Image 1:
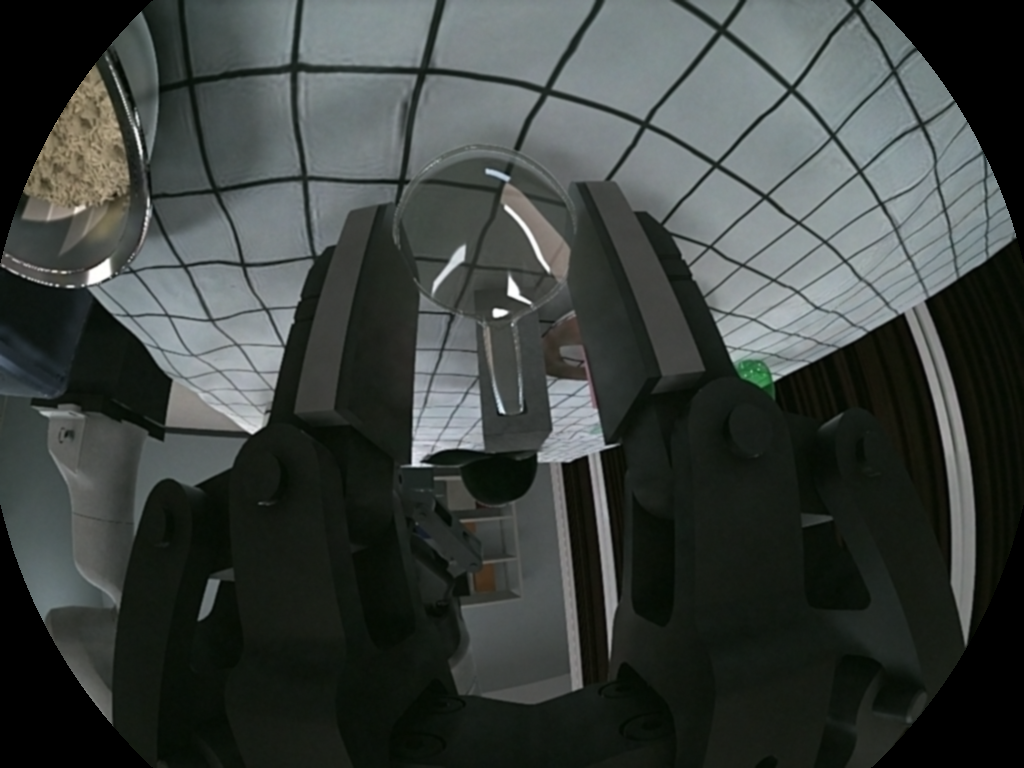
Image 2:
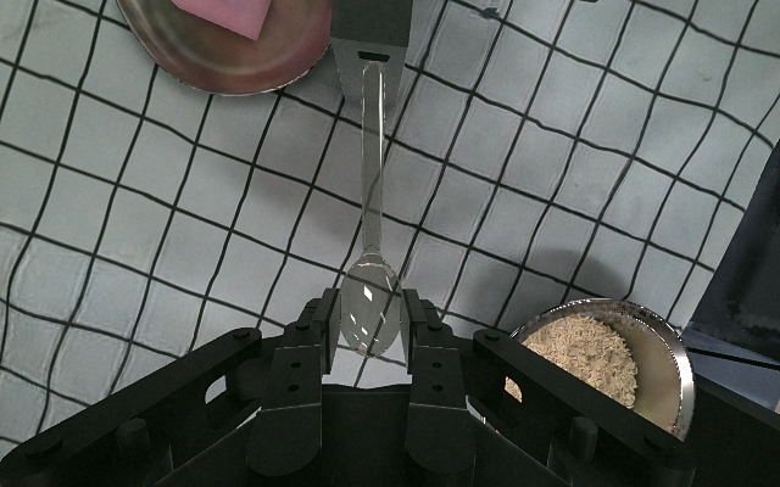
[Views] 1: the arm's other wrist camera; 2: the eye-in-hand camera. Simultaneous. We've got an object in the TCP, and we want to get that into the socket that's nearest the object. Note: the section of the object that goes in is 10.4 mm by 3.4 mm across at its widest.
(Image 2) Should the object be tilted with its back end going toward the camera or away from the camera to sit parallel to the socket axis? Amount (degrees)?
toward, 1°

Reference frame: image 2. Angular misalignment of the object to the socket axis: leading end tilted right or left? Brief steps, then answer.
Leading end at [374, 61]
50 mm back along its center line: [372, 177]
If it were straight, that would be at [363, 176]
The difference has a component of 9.2 px right
At about 2.21 px/mm, that's 9.2 / 2.21 = 4.2 mm
Its back end leans asin(4.2 / 50) = 5° that way, so its leading end points left
=> left

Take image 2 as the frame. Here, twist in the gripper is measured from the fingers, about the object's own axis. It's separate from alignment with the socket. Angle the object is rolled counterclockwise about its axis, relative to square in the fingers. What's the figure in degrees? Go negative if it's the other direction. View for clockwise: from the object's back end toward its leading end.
-1

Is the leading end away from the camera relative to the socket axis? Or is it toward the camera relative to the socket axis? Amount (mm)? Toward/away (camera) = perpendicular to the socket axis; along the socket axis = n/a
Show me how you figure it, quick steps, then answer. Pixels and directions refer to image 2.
Image 2: leading end at [374, 61], socket at [373, 56]
Image 1: leading end at [511, 412], socket at [512, 407]
Let g be the gap along the axis, d the offset away from image 2's camera, and s the offset to the right in image 2
s ≈ 0.5 mm
In image 2 it looks 1.9 mm out along the axis: 0.91 g + 0.4 d = 1.9
In image 1 it looks -2.0 mm out along the axis: 0.28 g + 0.94 d - 0.21 s = -2.0
Solving: g = 3.4 mm, d = -3.0 mm
=> toward, 3.0 mm
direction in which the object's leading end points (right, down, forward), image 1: [0.03, 0.34, 0.94]
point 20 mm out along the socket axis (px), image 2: [369, 102]
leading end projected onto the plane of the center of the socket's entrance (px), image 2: [374, 53]
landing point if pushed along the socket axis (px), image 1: [511, 413]
